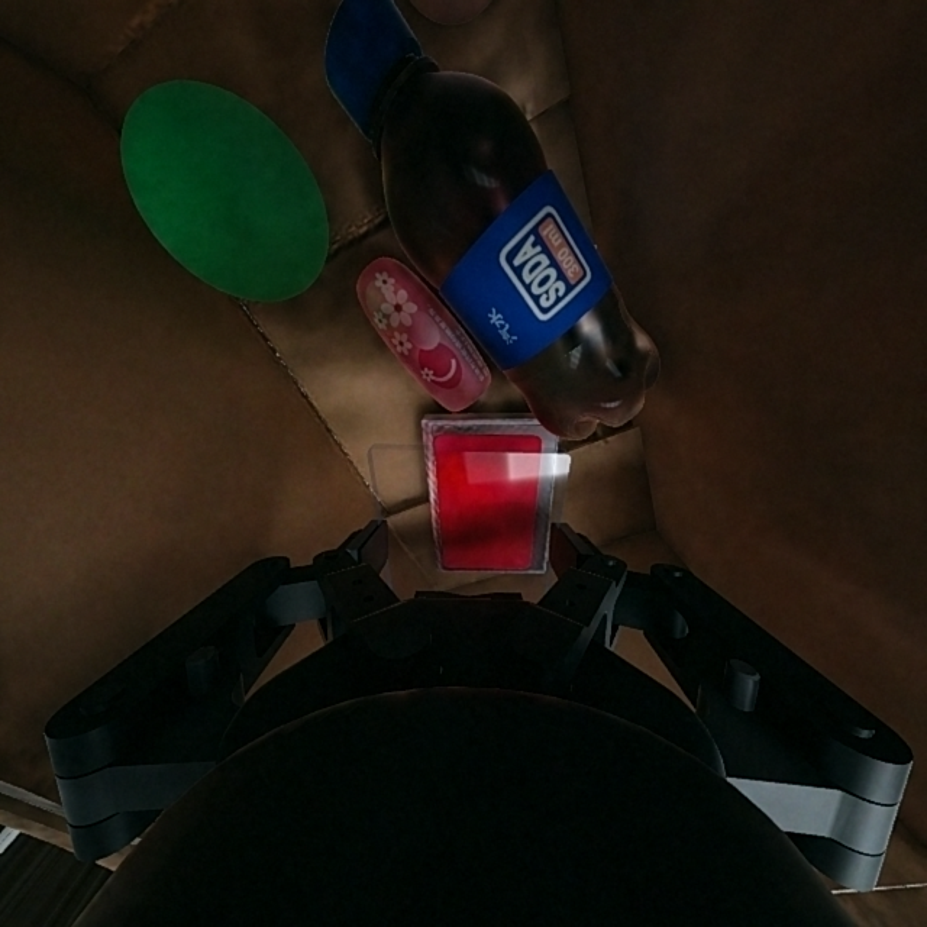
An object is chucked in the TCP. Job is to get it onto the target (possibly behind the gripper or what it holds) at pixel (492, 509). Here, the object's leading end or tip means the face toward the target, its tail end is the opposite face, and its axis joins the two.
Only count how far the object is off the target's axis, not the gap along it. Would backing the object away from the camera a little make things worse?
No

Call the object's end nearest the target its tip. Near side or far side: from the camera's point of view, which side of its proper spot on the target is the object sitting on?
Near side

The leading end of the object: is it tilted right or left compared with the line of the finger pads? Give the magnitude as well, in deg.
Can't tell exactly from this view: somewhere between 6° left and 26° right. A closer look or another angle would help.

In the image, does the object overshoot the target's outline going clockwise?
Yes.

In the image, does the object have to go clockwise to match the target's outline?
No.

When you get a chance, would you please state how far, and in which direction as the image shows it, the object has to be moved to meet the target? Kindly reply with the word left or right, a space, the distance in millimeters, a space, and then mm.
right 14.6 mm

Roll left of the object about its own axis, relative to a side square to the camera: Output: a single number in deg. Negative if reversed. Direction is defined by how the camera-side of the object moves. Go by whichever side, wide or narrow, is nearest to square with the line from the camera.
-1
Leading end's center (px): (470, 559)
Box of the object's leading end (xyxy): [370, 443, 575, 637]
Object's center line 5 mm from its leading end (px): (470, 566)
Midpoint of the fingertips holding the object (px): (468, 536)
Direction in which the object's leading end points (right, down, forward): [0.02, -0.46, 0.89]
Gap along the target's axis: 5.21 cm
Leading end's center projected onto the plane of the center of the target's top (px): (470, 500)
